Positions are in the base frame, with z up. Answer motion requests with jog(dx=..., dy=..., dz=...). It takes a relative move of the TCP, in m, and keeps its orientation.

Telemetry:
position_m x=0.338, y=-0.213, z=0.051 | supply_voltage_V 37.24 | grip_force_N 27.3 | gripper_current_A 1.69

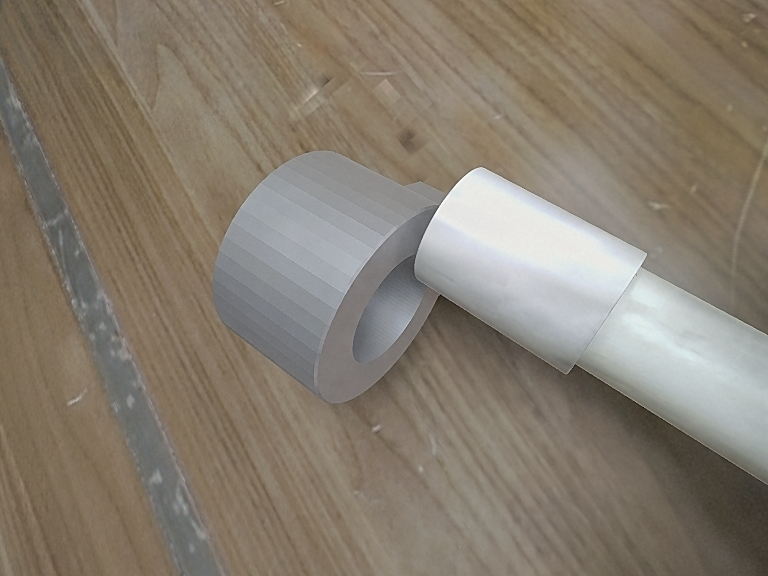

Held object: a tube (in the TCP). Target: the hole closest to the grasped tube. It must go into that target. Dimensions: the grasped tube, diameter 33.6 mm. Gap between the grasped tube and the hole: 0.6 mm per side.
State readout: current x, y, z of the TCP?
x=0.338, y=-0.213, z=0.051
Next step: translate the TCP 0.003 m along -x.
jog(dx=-0.003, dy=0.000, dz=0.000)
